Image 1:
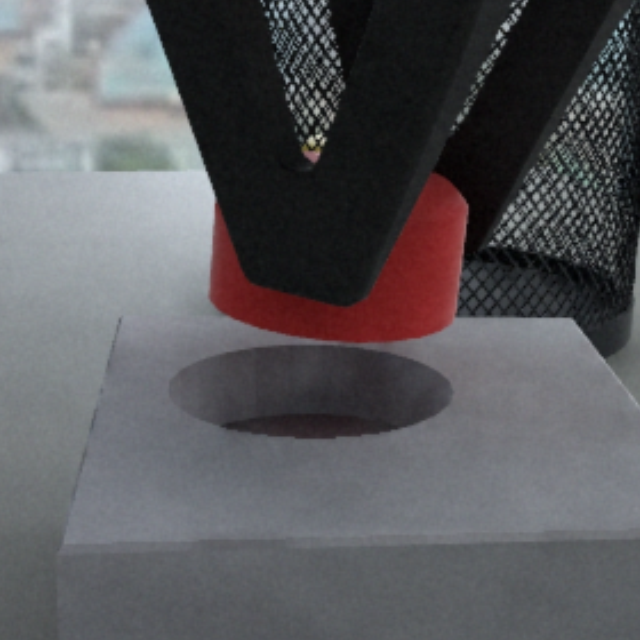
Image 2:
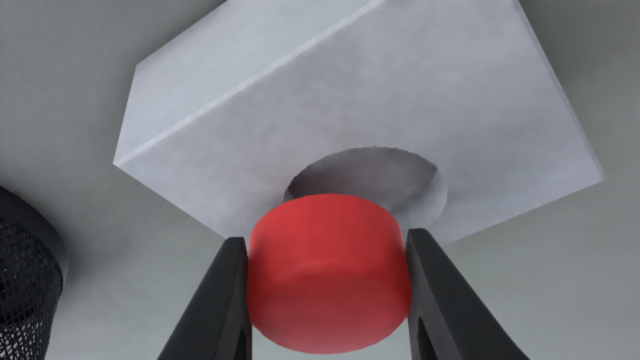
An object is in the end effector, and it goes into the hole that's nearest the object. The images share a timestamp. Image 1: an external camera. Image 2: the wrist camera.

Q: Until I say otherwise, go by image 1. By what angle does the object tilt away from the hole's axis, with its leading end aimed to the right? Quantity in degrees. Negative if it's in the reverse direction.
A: -4
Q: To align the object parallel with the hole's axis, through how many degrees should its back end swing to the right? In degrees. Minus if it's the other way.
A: -4
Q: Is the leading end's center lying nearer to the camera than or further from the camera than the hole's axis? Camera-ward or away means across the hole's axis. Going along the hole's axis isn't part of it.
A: Further
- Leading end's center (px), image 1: (333, 301)
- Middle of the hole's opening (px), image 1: (312, 386)
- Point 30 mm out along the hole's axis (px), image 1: (318, 137)
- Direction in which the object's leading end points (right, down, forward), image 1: [-0.13, 0.95, 0.28]
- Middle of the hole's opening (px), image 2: (364, 204)
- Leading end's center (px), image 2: (325, 246)
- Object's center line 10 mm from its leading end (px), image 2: (328, 289)
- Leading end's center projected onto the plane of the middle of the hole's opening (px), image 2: (323, 214)
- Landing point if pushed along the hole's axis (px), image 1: (331, 364)
